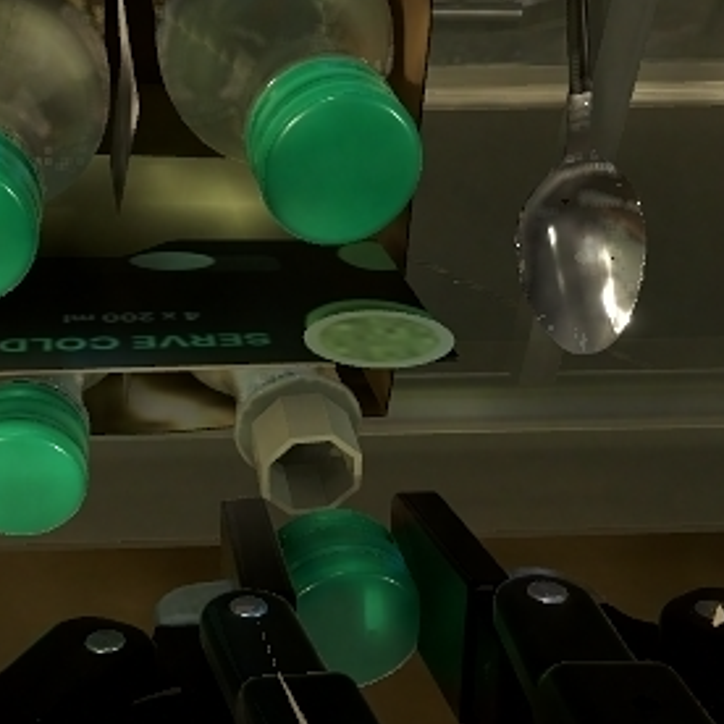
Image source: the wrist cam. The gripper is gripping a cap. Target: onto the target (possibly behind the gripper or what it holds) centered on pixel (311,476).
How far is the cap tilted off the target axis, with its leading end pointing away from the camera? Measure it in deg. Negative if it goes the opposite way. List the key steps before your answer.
If it were straight, the cap would be seen about 46° from end-on
It's seen about 39° from end-on
Its tail end leans 46 - 39 = 7° towards the camera, so its leading end points away from the camera
Answer: +7
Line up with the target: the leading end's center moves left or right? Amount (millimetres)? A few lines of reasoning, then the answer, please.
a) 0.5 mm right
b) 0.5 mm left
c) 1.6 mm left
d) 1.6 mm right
Leading end at (326, 567), target at (311, 476)
Gap along the axis ≈ 22.3 mm
Pushed straight on, it lands at (304, 485)
Its miss has a component of 8.6 px left
Scale that way ≈ 5.29 px/mm
Offset = 8.6 / 5.29 = 1.6 mm
Answer: d
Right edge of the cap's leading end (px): (398, 548)
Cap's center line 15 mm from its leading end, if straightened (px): (344, 634)
